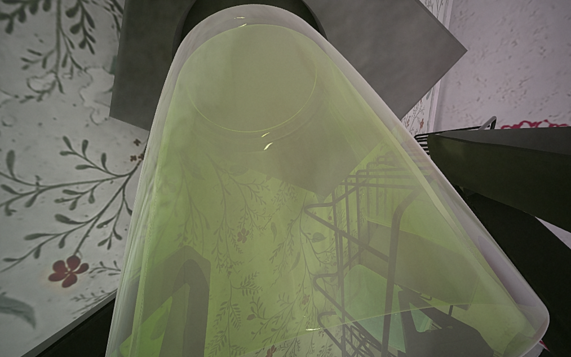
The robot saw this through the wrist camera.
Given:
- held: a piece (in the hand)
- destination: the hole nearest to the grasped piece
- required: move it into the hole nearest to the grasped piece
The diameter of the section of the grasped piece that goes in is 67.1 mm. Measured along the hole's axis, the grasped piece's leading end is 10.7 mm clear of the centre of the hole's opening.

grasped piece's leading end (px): [254, 86]
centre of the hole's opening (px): [255, 79]
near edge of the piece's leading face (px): [257, 1]
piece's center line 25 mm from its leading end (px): [266, 133]
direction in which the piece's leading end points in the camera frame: [-0.23, -0.85, 0.46]
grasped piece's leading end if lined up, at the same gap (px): [255, 88]
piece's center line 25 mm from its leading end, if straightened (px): [255, 115]
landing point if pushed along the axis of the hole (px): [254, 77]
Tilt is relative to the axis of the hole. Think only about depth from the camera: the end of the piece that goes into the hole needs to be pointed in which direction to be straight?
Away from the camera
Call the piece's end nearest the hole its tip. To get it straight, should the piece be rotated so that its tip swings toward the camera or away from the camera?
Away from the camera
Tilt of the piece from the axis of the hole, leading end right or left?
left
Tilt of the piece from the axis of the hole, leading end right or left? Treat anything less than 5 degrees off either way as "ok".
left
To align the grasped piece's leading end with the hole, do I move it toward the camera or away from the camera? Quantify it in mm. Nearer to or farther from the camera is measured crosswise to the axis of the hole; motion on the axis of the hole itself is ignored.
away, 1 mm
